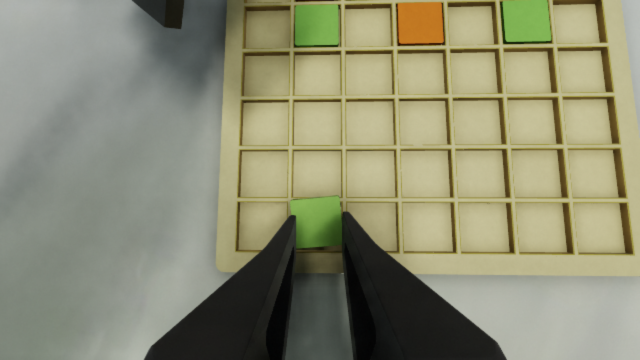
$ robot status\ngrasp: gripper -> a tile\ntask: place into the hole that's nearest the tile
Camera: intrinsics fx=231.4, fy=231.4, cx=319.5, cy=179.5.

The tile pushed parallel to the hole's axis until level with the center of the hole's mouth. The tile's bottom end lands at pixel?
(317, 220)
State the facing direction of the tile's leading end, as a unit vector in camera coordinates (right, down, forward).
[0.05, -0.09, 0.99]
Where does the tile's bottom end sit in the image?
(317, 220)
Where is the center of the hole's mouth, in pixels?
(316, 226)
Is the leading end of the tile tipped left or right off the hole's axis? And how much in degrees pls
Unclear from this view: somewhere between 3 degrees left and 29 degrees right. I'd look again from closer, or from another side.
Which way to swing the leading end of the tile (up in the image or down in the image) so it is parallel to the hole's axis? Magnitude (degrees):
Unclear from this view: somewhere between 3 degrees down and 35 degrees down. I'd look again from closer, or from another side.
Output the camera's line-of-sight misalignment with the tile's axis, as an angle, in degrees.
15 degrees
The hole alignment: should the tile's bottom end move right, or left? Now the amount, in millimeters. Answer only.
Left, 0.4 mm
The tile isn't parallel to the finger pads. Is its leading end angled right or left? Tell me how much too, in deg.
Hard to tell from this view: probably between 12 degrees left and 19 degrees right. A closer look or another angle would help.
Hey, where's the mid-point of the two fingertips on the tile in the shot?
(319, 222)
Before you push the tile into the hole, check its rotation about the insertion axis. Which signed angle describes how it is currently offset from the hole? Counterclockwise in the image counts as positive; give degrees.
+5°
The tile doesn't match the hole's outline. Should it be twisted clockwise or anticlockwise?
clockwise
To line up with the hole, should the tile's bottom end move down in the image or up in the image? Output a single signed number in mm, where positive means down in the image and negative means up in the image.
3.4
